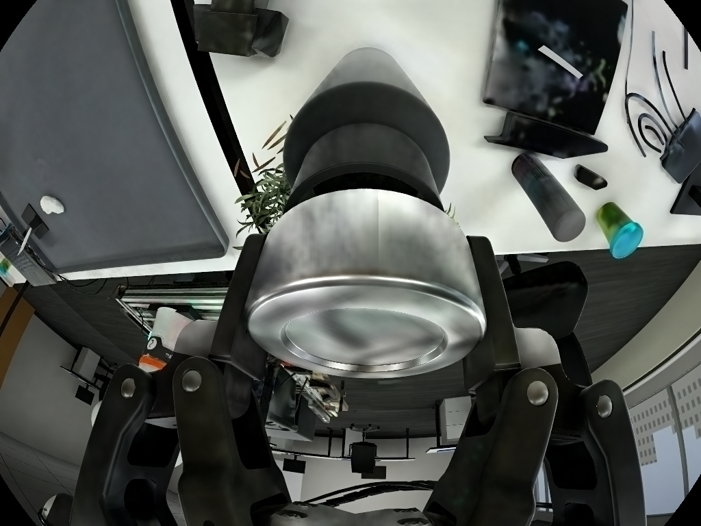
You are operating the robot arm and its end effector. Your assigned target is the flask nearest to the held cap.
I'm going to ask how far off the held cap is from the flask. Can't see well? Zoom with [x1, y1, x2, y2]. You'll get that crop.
[100, 110, 460, 470]
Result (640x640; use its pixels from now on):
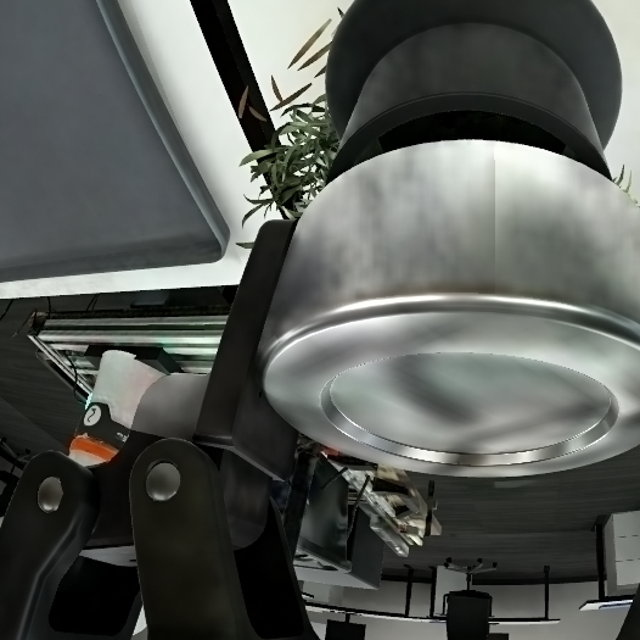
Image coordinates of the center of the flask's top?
(469, 226)
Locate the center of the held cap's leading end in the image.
(474, 287)
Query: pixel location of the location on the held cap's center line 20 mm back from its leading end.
(469, 406)
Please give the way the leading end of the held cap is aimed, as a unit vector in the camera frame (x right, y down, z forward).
[0.06, -0.78, 0.62]
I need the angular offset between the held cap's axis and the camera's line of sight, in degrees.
53.4°
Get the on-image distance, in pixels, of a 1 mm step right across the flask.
6.0
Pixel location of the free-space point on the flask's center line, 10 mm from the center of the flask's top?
(467, 271)
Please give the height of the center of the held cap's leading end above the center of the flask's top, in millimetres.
10 mm
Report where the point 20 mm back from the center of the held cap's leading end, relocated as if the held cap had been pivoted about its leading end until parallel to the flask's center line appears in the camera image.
(470, 401)
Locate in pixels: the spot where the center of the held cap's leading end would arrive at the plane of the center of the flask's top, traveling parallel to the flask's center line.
(475, 240)
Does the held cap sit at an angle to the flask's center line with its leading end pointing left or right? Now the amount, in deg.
Right, 0.3°
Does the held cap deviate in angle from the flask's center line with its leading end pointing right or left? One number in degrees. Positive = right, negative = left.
+0.3
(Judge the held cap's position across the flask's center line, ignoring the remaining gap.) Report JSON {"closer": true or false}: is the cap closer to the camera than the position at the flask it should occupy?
{"closer": false}
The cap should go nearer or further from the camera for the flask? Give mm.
Nearer, 3 mm.
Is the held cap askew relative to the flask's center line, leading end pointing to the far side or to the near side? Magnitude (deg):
Near side, 4.2°
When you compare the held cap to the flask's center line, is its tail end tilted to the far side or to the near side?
Far side
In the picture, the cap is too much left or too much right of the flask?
Too much right
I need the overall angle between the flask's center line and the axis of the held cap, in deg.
4.2°
